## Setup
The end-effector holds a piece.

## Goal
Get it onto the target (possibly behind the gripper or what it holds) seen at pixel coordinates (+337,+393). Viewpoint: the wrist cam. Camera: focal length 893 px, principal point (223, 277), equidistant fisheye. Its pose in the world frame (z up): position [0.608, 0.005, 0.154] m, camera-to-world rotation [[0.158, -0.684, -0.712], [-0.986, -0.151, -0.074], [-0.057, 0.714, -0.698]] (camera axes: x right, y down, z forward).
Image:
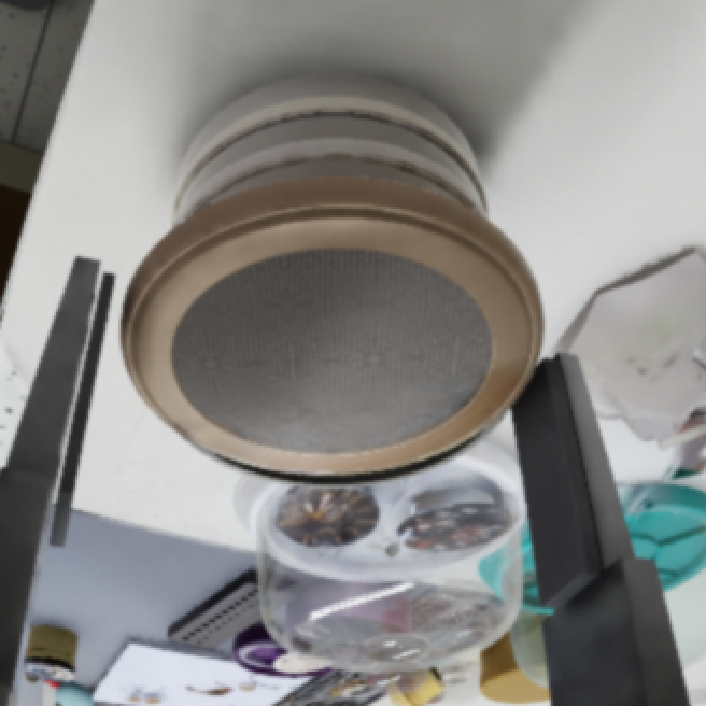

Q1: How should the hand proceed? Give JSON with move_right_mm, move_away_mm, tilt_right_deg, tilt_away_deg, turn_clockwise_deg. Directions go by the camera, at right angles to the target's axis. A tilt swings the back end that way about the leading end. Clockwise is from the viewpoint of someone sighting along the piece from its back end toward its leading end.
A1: {"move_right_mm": 0.6, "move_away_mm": 16.1, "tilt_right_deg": 0, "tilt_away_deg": 0, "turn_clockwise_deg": 0}
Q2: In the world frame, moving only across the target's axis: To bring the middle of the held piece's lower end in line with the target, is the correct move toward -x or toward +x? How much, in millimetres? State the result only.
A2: 15.3 mm -x
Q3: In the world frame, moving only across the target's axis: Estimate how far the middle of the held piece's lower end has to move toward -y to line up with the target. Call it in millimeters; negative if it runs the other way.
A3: 4.9
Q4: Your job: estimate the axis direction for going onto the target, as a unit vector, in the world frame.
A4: [0.00, 0.00, -1.00]
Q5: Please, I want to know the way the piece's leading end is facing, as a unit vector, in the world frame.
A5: [0.00, 0.00, -1.00]
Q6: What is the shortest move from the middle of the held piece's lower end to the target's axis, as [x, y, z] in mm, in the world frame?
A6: [-15.3, -4.9, 0.0]
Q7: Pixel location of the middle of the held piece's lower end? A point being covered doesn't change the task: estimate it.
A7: (332, 340)
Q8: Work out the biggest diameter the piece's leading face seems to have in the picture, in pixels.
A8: 418
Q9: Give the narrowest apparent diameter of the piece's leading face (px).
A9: 282
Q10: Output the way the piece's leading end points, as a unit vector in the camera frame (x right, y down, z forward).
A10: [0.05, -0.71, 0.70]
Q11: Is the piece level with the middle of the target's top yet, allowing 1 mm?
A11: Yes
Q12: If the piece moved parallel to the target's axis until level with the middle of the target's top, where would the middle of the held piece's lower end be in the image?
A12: (332, 336)
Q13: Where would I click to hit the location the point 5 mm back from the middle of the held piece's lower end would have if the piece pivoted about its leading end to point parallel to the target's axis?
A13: (332, 363)
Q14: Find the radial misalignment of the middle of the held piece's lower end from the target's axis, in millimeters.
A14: 16.1
